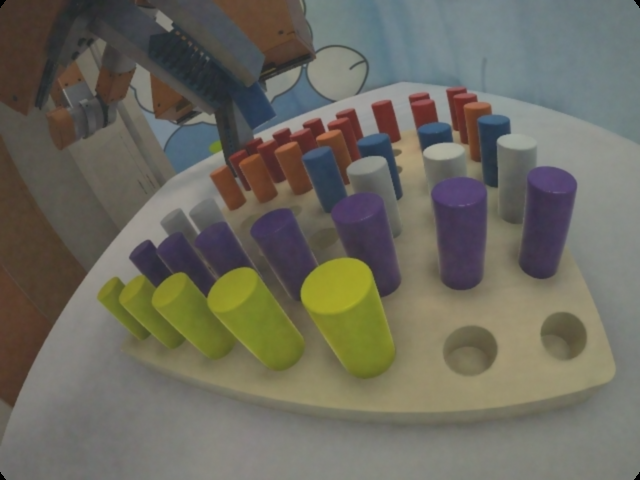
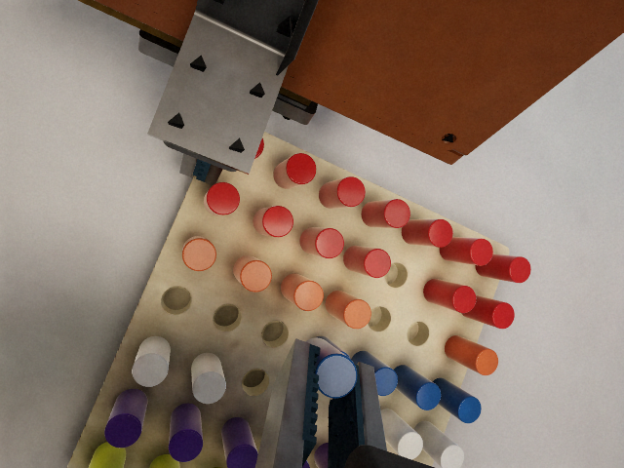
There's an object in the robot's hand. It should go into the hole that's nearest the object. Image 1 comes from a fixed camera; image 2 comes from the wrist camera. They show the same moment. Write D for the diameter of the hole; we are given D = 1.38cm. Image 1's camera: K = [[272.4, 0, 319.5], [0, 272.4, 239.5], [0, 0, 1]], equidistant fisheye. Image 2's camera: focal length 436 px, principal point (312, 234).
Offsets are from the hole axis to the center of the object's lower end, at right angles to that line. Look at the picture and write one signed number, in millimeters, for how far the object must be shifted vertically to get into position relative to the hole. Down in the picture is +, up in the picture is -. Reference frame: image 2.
+2.8 mm
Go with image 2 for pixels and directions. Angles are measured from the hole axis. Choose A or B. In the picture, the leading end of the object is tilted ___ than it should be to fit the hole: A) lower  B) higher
A
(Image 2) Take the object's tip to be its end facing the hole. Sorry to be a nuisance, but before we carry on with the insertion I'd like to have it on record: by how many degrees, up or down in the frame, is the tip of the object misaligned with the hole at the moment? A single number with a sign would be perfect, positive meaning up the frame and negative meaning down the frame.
-7°
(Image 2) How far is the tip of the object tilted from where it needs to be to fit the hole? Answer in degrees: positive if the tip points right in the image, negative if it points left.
+7°
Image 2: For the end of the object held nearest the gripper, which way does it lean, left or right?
left
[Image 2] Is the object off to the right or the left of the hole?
It's off to the right.
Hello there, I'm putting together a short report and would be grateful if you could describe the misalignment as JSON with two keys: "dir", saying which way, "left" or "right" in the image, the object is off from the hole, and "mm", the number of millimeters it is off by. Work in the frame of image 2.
{"dir": "right", "mm": 7.4}
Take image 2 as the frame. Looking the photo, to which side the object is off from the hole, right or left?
Right
